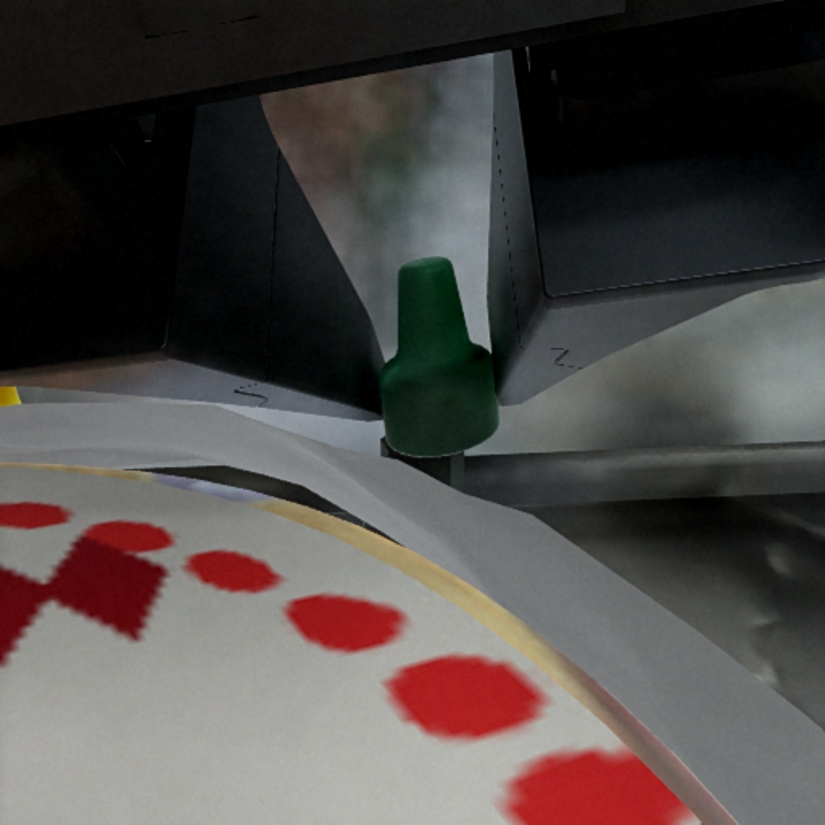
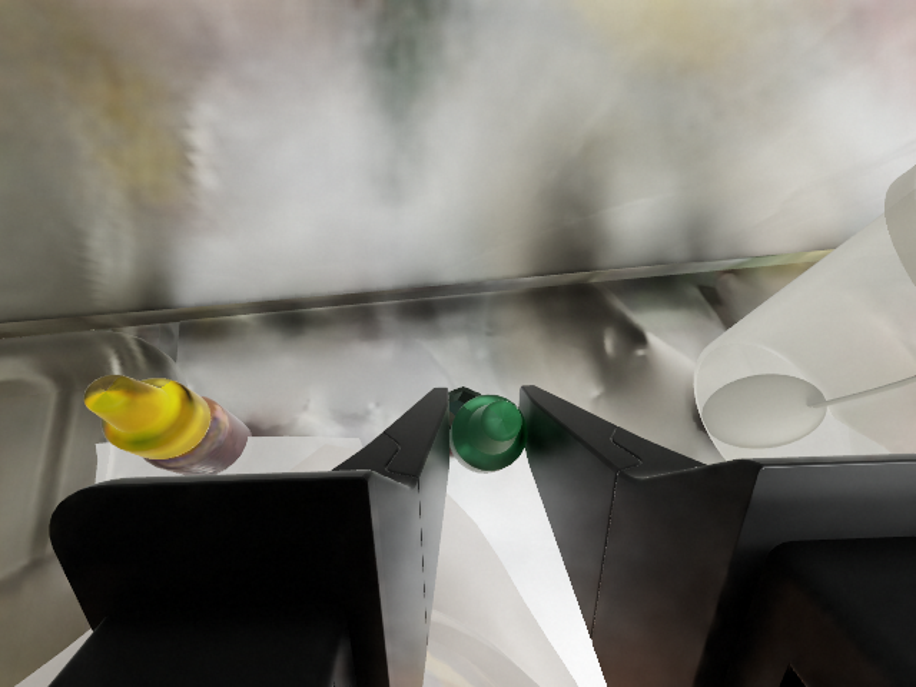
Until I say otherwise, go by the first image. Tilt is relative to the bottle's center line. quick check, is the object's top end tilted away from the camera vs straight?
no
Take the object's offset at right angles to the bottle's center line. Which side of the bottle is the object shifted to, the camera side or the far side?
The camera side, 9.3 mm.
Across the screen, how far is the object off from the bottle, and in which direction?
4.0 mm to the right
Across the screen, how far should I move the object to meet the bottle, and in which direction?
4.0 mm to the left
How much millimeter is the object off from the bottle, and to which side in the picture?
4.0 mm to the right
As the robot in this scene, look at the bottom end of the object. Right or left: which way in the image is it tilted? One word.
right
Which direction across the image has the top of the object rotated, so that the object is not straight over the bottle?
Left
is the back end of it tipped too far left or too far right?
left
